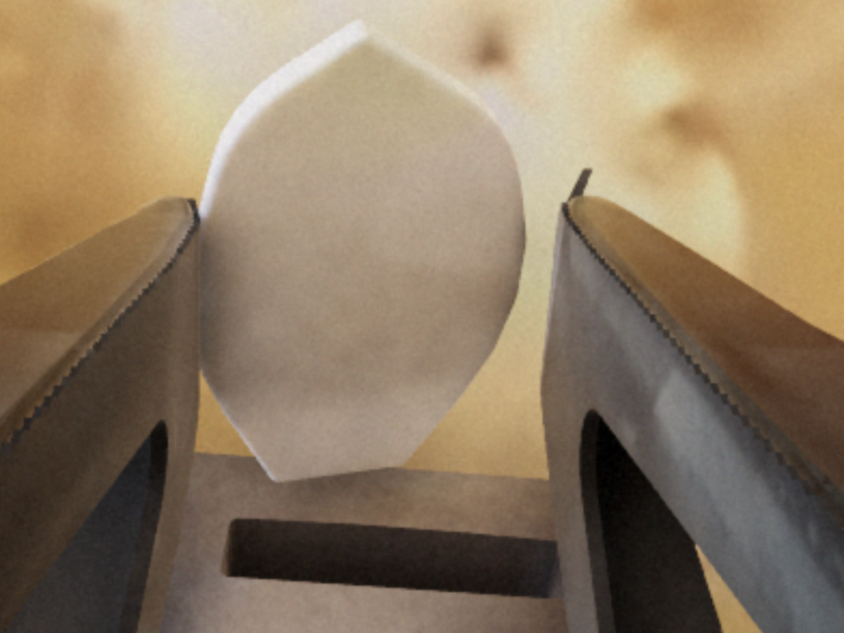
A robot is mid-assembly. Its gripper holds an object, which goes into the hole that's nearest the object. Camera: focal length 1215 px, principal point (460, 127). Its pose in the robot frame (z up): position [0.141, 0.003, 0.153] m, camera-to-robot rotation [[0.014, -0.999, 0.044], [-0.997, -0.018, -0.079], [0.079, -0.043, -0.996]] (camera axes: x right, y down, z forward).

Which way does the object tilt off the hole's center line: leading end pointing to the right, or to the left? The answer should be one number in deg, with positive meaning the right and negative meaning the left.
0
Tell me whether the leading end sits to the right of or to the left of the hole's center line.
left
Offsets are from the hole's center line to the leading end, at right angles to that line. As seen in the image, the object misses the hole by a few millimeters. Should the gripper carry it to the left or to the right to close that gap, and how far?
To the right, 6.5 mm
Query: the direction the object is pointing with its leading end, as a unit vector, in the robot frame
[-0.86, 0.08, -0.51]
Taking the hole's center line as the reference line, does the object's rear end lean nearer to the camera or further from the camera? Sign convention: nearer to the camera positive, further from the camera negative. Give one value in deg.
-1
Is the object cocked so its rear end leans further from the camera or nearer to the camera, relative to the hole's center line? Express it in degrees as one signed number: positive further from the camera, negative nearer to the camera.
1
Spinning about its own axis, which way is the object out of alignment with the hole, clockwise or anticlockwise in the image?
It's out anticlockwise.
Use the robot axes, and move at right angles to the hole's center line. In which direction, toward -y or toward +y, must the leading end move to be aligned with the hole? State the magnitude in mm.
-y, 5.9 mm
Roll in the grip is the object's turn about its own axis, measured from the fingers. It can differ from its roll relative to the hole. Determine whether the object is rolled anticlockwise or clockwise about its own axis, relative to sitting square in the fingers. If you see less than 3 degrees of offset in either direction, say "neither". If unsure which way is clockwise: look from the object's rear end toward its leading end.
anticlockwise
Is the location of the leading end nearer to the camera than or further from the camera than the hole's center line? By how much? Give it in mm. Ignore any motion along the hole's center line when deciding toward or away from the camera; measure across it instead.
further, 5.3 mm
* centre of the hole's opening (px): (397, 556)
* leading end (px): (333, 467)
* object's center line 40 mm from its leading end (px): (379, 45)
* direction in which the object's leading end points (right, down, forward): [-0.13, 0.88, 0.46]
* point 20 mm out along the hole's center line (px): (426, 371)
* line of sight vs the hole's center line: 42 degrees
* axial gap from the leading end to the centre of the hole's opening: 3.9 mm
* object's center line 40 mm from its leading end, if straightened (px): (381, 48)
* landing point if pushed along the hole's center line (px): (329, 500)
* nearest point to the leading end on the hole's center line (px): (402, 523)
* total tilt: 1 degree
